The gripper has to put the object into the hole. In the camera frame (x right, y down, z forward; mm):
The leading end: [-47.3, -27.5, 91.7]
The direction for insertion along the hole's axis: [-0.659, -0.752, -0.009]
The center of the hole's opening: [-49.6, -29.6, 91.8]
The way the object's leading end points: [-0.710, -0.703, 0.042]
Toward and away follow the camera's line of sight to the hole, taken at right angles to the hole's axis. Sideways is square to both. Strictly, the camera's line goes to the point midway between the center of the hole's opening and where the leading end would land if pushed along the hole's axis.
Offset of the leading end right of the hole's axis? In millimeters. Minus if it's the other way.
0.3
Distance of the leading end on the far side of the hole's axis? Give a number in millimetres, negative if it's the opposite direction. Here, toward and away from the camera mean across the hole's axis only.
-0.2
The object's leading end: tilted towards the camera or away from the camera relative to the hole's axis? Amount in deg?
away, 4°
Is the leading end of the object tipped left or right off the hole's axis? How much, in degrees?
left, 3°
